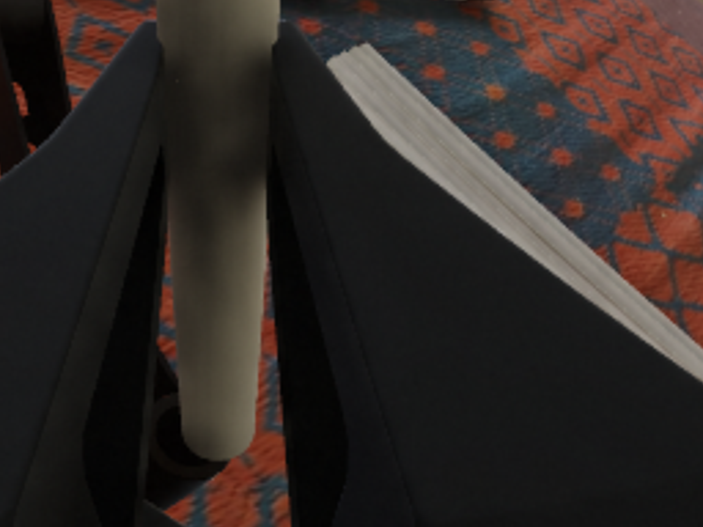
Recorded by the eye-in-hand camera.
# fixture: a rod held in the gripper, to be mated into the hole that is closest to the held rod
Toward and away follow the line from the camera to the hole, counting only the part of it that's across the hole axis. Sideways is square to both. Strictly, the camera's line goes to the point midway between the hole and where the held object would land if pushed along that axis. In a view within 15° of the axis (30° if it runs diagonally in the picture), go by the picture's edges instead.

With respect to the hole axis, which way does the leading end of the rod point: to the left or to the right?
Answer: right
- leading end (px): (218, 430)
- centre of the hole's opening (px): (188, 436)
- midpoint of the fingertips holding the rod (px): (217, 59)
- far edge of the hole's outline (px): (210, 417)
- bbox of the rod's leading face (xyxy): [182, 401, 254, 460]
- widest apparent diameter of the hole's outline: 70 px
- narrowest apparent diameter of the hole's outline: 57 px
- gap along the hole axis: 6.4 mm
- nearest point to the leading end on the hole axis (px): (201, 424)
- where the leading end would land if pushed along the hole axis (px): (204, 442)
